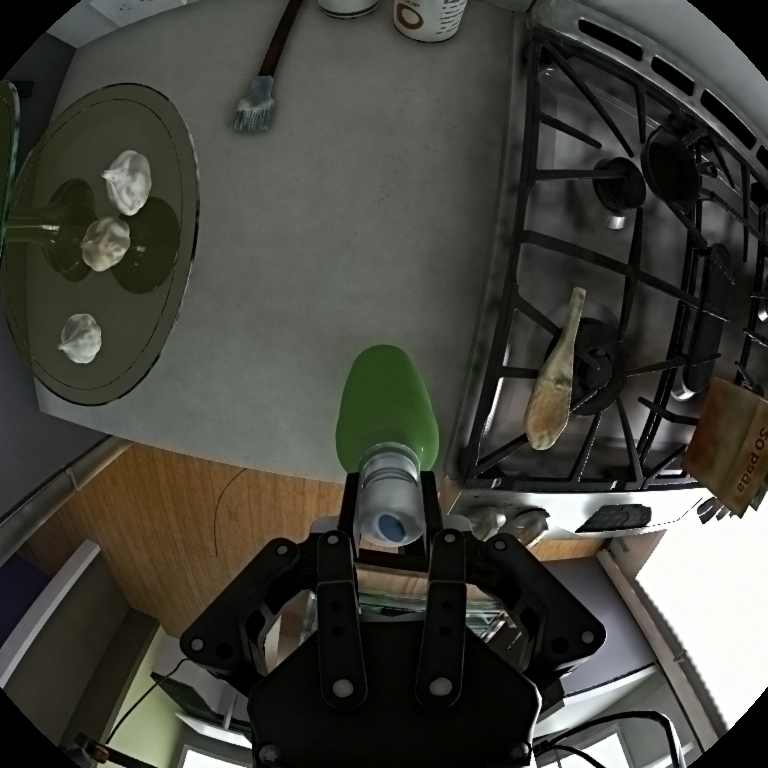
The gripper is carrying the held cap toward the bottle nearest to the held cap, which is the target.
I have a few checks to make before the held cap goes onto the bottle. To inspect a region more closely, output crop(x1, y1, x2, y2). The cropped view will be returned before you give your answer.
crop(350, 440, 450, 540)
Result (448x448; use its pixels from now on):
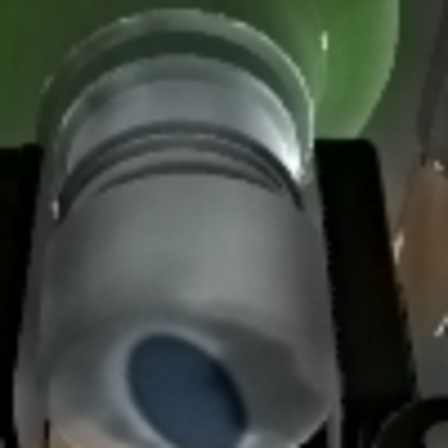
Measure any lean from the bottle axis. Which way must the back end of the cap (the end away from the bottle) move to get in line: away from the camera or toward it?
Toward it
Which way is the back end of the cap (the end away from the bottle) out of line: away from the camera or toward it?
Away from the camera
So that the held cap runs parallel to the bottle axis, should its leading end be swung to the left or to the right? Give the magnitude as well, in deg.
1.5° left
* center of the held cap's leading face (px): [186, 274]
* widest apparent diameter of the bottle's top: 241 px
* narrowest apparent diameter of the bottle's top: 185 px
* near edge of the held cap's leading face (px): [181, 172]
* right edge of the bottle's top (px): [302, 252]
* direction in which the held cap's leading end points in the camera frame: [0.01, -0.45, 0.89]
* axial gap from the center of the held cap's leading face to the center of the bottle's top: 3.8 mm
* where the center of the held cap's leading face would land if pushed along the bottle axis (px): [185, 253]
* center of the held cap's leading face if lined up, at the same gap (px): [183, 280]
